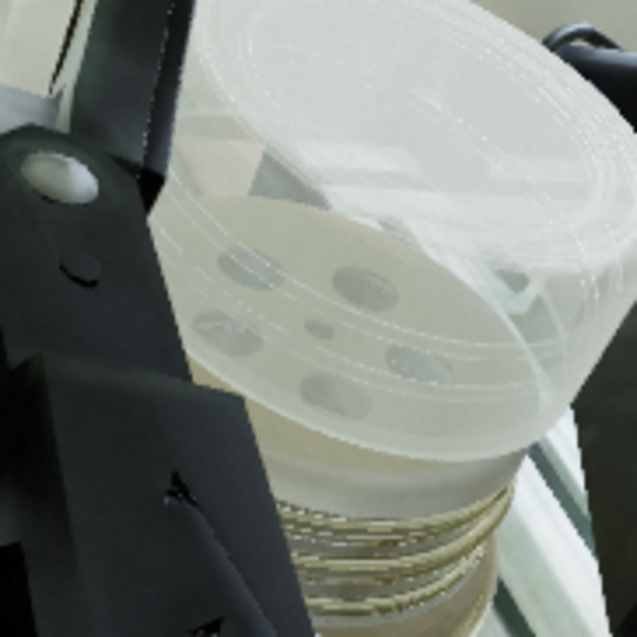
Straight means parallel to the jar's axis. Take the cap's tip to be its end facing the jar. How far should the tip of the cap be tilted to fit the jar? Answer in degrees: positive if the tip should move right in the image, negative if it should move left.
+6°
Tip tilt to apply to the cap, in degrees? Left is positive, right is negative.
-6°
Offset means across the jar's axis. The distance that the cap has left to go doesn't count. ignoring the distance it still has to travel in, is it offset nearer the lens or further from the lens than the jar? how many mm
further from the lens, 1.7 mm
